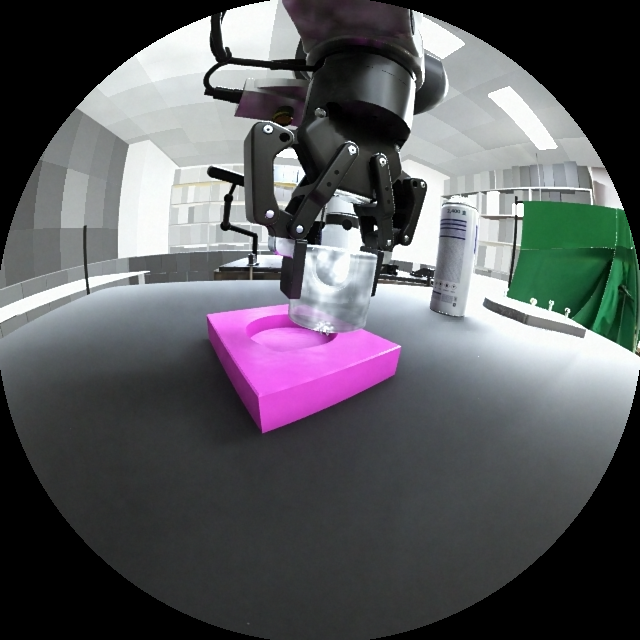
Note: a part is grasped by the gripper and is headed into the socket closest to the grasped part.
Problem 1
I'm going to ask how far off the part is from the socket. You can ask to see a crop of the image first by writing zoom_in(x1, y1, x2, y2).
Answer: zoom_in(210, 190, 440, 420)
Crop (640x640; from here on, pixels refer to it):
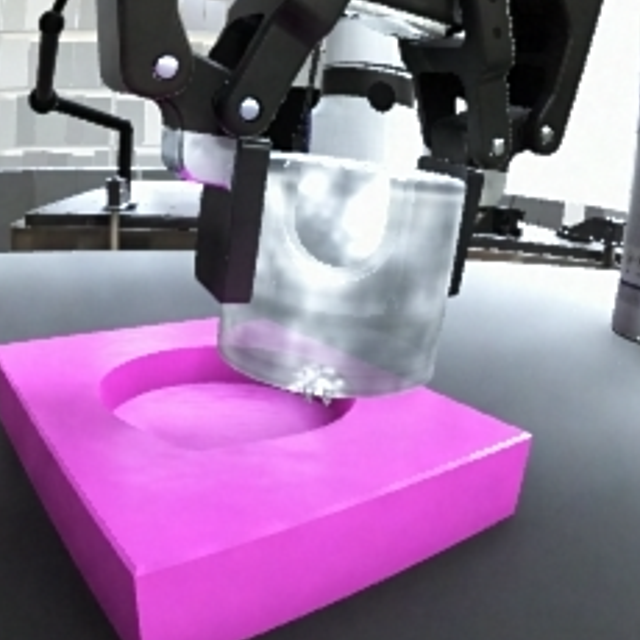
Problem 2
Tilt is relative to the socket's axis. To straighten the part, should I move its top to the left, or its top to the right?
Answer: Top to the left
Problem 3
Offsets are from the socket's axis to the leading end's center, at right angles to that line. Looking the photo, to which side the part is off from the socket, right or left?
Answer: Right
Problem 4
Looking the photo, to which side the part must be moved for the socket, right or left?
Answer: Left
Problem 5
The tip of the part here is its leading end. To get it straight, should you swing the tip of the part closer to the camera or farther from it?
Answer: closer
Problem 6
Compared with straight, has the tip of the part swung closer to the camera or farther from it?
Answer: farther
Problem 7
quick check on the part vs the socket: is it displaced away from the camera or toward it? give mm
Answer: away from the camera, 21.1 mm
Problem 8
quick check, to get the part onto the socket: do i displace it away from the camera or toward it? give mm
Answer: toward the camera, 21.1 mm
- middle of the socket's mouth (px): [224, 387]
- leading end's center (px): [324, 354]
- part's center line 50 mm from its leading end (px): [349, 164]
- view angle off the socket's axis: 69°
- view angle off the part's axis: 70°
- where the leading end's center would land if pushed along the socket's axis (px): [323, 364]
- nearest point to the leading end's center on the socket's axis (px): [224, 376]
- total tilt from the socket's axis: 4°
